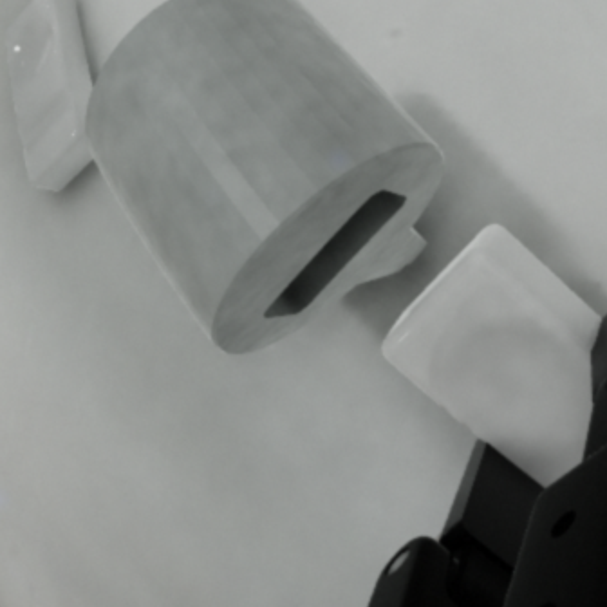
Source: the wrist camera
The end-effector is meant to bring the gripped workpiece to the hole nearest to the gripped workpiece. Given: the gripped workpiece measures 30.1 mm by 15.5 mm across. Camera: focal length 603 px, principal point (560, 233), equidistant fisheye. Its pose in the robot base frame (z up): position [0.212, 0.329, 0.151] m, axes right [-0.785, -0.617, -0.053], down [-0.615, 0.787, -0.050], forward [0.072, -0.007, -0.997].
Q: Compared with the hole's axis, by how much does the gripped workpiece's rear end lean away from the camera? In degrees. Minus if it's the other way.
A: 12
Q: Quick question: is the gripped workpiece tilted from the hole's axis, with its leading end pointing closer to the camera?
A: Yes
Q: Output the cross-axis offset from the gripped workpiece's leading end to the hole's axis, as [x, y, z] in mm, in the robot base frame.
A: [1.1, 8.2, 6.4]
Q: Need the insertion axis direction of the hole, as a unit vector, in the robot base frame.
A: [0.99, -0.13, 0.00]
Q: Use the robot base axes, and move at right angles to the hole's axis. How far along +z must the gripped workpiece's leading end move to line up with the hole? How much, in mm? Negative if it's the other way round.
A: 6
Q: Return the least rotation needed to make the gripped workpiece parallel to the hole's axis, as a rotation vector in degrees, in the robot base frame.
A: [2, 12, -2]
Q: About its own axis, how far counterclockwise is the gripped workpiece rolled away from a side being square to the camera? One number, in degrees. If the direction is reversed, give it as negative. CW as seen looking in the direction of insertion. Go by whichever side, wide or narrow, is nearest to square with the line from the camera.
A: 31
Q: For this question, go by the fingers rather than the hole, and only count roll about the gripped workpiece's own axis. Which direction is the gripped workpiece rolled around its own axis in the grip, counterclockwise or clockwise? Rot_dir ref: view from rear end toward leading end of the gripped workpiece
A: Counterclockwise
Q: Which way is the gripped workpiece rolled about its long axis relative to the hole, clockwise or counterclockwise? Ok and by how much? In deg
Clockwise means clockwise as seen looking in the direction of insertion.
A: Counterclockwise, 19°
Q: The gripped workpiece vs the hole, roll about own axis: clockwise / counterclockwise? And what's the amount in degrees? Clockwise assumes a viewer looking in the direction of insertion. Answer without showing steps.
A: Counterclockwise, 19°
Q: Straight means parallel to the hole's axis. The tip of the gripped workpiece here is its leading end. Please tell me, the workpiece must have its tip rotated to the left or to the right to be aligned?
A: To the right.
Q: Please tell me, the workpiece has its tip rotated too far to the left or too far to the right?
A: Too far to the left.
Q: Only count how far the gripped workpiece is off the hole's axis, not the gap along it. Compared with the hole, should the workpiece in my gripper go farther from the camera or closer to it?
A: It should go closer to the camera.
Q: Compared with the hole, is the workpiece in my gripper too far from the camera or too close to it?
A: It's too far from the camera.
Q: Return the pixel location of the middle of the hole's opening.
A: (335, 256)
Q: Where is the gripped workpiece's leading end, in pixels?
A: (432, 283)
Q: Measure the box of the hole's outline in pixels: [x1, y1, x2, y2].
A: [257, 187, 410, 320]
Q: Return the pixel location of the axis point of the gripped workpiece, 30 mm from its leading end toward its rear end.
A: (554, 392)
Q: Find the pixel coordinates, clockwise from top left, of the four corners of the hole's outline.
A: (379, 187), (410, 198), (301, 313), (257, 320)
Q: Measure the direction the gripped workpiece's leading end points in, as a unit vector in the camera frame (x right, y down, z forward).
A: [-0.72, -0.68, -0.14]
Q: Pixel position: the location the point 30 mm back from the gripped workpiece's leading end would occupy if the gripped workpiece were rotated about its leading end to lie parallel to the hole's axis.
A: (550, 407)
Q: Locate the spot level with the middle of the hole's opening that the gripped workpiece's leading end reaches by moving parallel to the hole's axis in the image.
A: (379, 225)
